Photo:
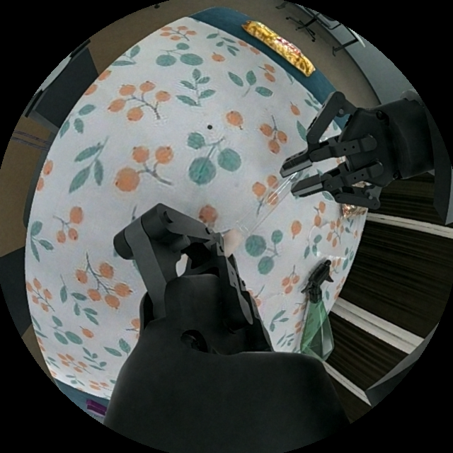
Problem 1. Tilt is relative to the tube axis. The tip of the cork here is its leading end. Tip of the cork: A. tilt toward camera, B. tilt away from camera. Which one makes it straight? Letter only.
A

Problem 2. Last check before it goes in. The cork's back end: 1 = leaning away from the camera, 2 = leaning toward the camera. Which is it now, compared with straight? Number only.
2
